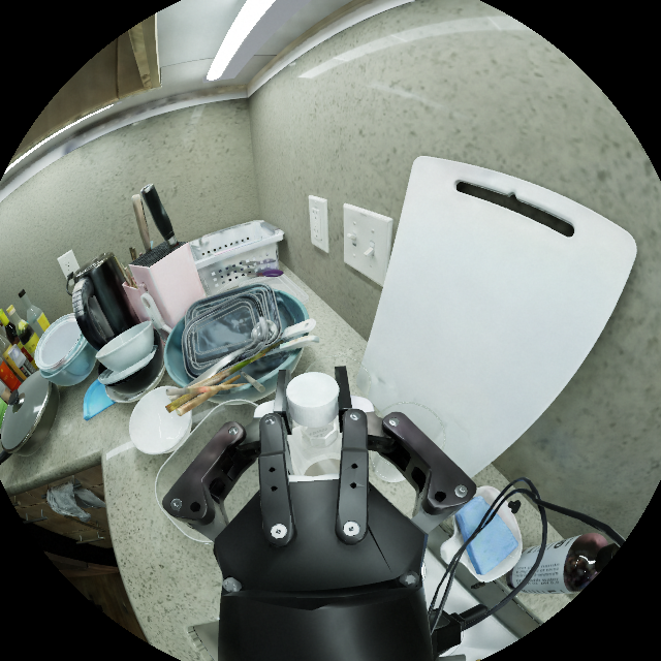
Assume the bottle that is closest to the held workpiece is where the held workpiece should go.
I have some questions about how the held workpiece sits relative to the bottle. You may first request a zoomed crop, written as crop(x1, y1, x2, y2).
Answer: crop(230, 350, 340, 460)
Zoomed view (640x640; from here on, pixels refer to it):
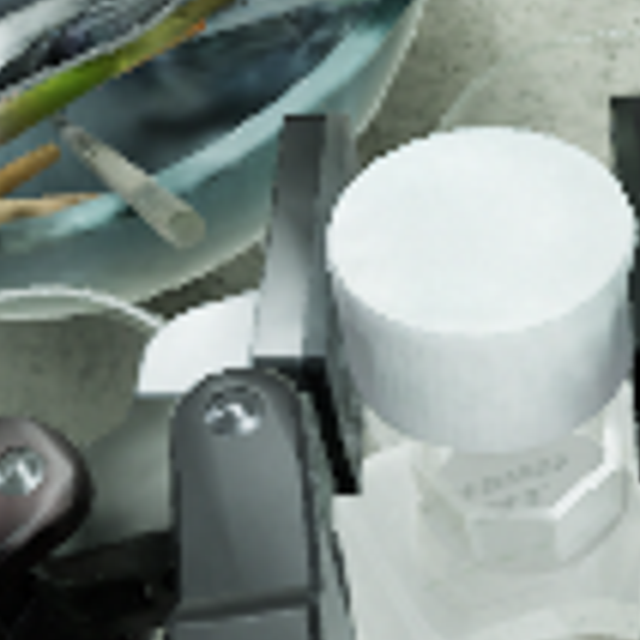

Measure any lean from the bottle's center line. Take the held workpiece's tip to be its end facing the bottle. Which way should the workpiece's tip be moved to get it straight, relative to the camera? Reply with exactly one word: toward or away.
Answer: away

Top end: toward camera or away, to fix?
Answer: toward

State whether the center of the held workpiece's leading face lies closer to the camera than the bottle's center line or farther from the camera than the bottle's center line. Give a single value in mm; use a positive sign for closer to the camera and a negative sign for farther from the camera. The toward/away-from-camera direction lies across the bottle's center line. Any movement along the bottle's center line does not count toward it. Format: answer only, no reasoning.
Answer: -2

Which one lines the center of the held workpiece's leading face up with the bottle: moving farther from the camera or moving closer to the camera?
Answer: Closer

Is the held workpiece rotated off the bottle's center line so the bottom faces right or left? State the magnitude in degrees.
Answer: Left, 2°

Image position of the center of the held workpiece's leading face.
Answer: [491, 339]

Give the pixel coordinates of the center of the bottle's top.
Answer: [515, 426]

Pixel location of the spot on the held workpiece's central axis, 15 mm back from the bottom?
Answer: [480, 236]

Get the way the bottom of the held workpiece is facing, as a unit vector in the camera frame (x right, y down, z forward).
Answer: [0.03, 0.87, 0.50]

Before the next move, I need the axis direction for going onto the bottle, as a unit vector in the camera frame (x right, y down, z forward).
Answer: [0.03, 0.74, 0.67]

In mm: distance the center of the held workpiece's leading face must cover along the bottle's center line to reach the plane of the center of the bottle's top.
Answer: 17 mm

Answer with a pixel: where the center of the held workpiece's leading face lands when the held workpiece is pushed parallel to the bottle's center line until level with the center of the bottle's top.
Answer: [503, 415]

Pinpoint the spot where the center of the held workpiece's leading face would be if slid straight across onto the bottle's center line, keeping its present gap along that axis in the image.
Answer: [504, 352]
